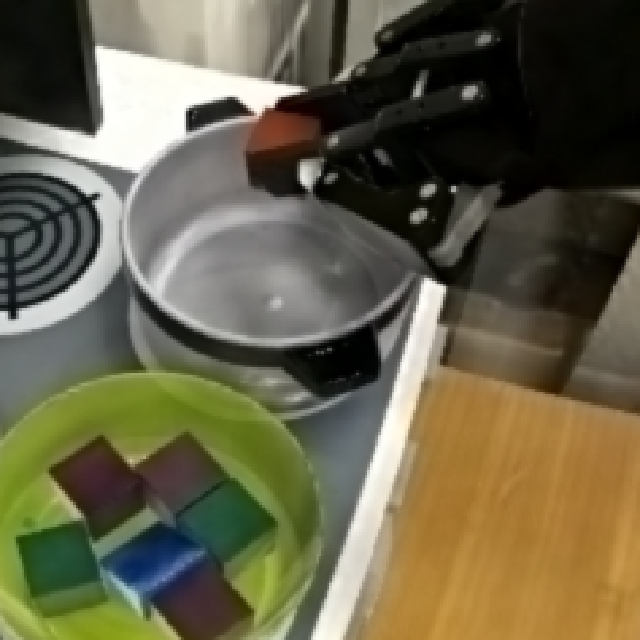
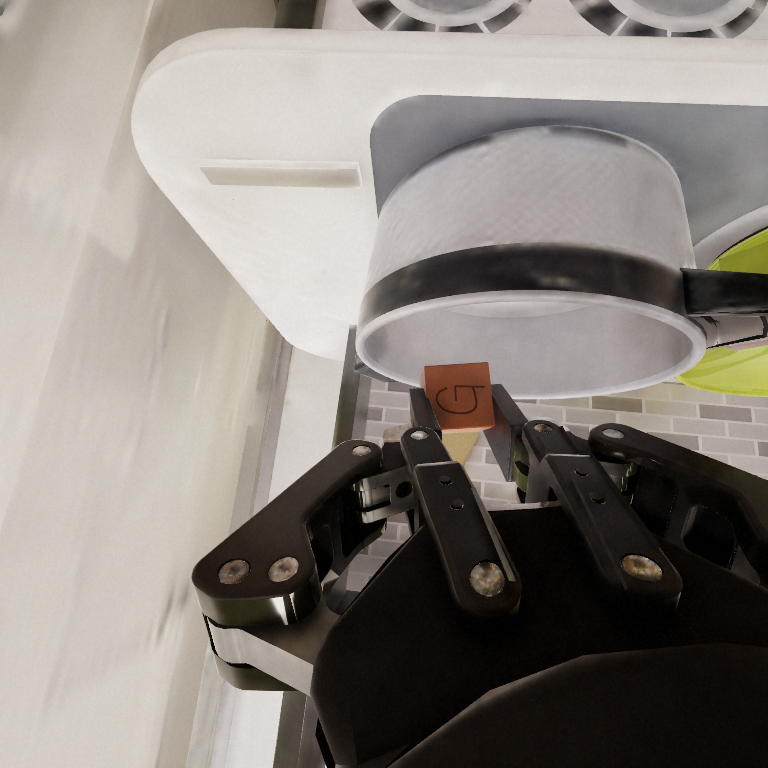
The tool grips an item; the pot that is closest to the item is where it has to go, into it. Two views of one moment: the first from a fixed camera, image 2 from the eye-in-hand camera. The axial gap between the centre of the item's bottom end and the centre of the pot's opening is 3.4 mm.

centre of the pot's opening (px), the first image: (273, 216)
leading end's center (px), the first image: (287, 171)
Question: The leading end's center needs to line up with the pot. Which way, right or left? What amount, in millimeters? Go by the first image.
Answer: left, 5 mm
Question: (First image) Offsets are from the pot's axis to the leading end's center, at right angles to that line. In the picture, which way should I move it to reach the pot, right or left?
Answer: left
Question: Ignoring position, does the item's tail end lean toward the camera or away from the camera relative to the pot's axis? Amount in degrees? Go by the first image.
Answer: toward, 8°
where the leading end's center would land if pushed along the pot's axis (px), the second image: (451, 362)
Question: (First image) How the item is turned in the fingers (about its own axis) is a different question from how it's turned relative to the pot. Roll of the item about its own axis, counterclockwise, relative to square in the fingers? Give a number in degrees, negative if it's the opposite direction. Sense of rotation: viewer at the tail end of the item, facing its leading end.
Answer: 0
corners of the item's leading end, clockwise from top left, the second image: (423, 365), (488, 361), (475, 375), (418, 378)
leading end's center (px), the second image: (451, 370)
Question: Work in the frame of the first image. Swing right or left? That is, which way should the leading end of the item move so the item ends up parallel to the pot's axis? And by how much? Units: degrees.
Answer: left, 5°
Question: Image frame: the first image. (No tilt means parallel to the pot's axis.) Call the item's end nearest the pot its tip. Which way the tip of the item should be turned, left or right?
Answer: It should be turned to the left.
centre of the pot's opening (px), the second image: (510, 366)
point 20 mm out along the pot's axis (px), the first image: (274, 181)
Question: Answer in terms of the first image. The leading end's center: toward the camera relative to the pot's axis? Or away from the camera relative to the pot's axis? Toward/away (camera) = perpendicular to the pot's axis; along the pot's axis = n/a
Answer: away
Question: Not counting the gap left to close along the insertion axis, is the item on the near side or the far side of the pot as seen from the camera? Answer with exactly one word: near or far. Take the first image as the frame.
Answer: far
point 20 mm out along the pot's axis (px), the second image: (508, 415)
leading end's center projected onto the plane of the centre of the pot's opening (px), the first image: (286, 177)
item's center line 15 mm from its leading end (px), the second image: (454, 407)
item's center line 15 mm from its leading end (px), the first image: (284, 149)
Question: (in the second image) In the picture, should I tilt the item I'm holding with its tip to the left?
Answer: No
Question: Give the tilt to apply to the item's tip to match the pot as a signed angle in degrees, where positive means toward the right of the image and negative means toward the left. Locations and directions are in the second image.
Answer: +9°
